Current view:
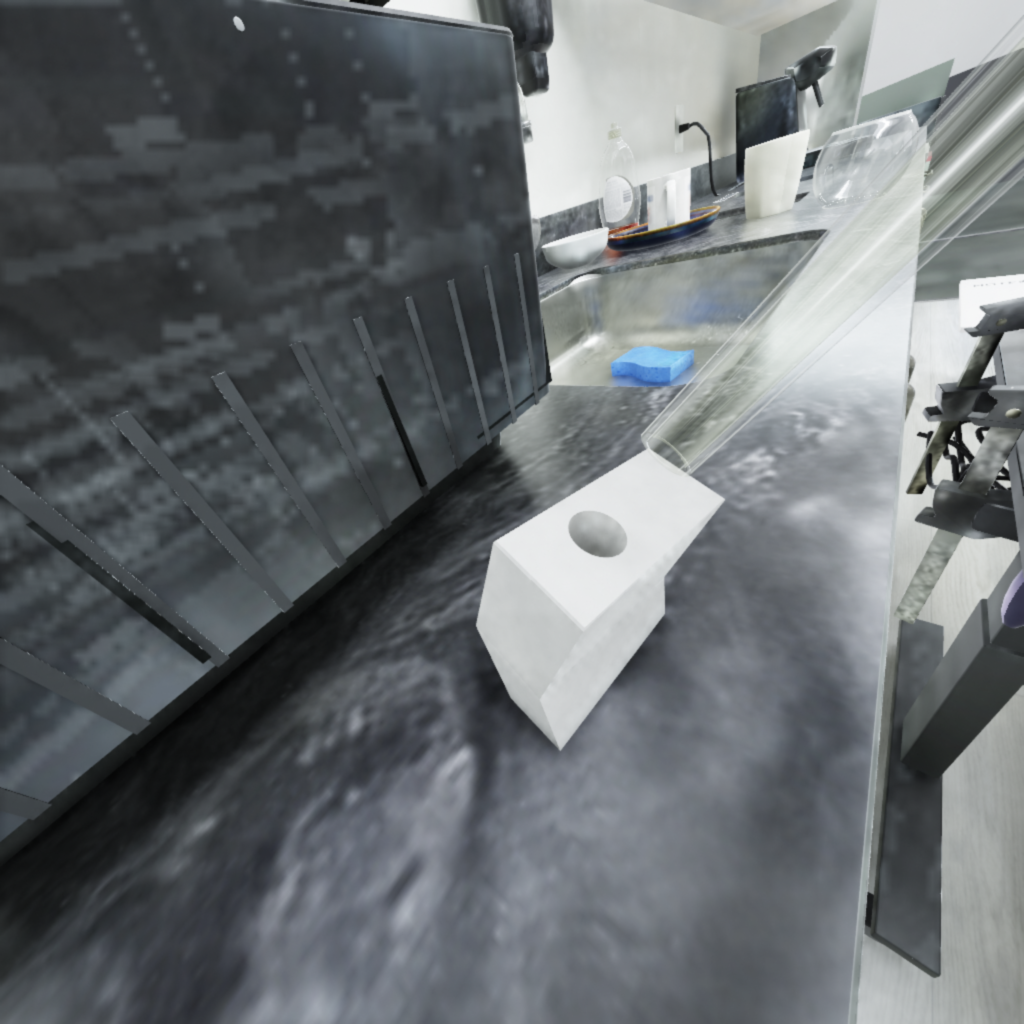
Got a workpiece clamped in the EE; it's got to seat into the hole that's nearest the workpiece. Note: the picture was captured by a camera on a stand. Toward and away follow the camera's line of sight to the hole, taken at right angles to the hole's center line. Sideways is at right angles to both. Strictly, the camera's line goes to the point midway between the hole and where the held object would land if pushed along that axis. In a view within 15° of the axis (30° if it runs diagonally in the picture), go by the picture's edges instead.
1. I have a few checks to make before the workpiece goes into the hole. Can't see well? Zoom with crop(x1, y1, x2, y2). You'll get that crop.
crop(350, 270, 820, 740)
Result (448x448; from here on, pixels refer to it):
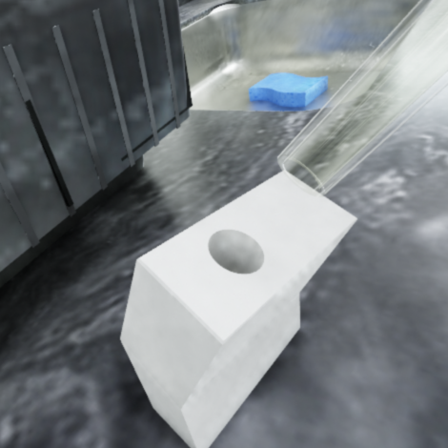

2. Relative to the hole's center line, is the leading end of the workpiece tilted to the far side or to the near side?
near side

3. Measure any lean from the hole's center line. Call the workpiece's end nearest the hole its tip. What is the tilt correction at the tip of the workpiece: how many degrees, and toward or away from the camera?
10° away from the camera

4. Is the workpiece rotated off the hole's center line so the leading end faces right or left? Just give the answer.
left

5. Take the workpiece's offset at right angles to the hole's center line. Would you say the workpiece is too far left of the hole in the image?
No

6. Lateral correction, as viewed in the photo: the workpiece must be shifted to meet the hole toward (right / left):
Left
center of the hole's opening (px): [236, 250]
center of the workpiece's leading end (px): [300, 175]
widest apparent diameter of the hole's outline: 59 px
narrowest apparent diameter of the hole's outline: 41 px
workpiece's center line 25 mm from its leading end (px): [437, 39]
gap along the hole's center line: 22 mm
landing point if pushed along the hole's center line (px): [254, 257]
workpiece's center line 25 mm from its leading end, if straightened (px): [389, 19]
